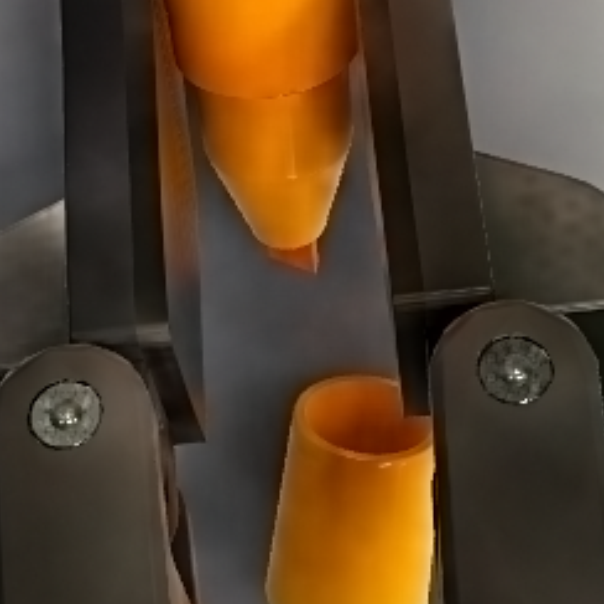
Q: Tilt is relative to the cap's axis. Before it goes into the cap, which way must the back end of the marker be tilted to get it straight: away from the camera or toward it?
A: The back end must be tilted 11° away from the camera.
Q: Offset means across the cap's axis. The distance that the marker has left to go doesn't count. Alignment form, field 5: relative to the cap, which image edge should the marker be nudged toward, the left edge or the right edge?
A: Right edge
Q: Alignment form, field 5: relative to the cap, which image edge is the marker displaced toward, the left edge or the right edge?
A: Left edge
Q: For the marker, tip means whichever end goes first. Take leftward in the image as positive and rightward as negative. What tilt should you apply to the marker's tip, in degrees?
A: 9°
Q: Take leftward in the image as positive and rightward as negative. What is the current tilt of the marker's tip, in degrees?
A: -9°
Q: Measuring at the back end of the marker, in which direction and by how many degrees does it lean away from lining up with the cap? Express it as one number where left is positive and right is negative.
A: +9°
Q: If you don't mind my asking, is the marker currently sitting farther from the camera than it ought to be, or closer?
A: closer
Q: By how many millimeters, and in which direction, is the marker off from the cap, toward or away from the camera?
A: 4 mm toward the camera
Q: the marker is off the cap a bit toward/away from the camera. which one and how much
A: toward, 4 mm
